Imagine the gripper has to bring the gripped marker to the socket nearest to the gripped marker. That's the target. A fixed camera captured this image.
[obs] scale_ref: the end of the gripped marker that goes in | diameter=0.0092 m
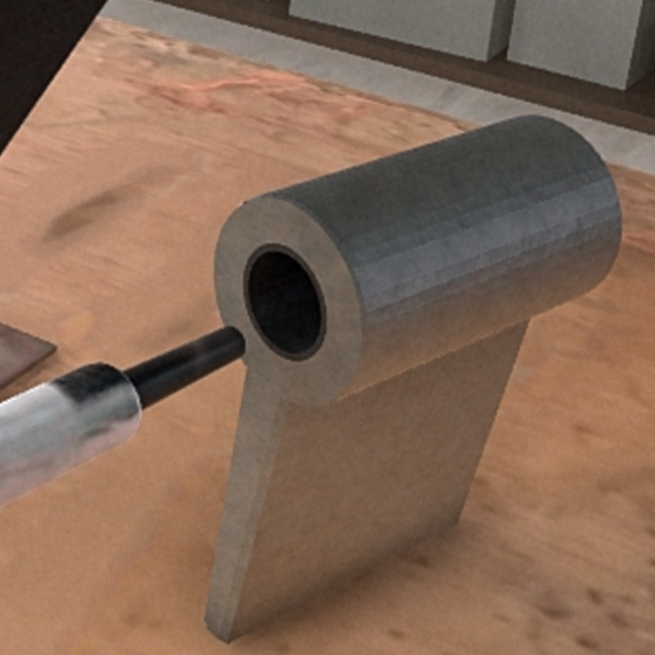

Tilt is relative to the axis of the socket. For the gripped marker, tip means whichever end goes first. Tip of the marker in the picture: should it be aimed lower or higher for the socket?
lower

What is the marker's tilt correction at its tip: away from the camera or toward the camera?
The tip needs 3° toward the camera.

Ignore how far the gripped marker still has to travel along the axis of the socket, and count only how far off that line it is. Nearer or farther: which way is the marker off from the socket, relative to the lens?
Farther

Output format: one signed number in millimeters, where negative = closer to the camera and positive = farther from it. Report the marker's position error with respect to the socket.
1.8

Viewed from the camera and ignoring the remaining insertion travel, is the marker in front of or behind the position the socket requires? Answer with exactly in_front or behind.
behind

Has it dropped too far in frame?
Yes
